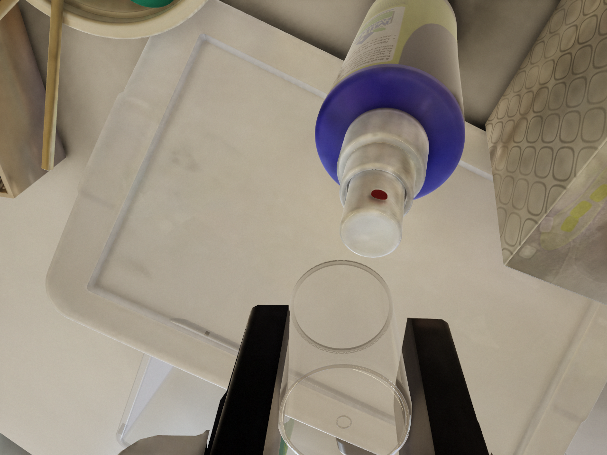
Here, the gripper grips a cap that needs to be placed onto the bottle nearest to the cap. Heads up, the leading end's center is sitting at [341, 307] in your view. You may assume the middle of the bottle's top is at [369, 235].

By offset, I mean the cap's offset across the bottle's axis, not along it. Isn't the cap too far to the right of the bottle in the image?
No
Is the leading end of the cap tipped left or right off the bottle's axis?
left
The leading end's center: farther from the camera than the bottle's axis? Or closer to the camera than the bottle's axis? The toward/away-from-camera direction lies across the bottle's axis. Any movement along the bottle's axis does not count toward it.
farther
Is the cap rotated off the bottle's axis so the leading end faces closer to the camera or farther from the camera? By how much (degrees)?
19 deg farther
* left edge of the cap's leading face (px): [290, 298]
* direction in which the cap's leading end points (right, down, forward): [0.06, -0.32, 0.95]
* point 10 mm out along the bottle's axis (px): [364, 260]
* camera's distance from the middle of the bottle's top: 12.5 cm
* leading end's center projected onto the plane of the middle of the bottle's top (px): [355, 243]
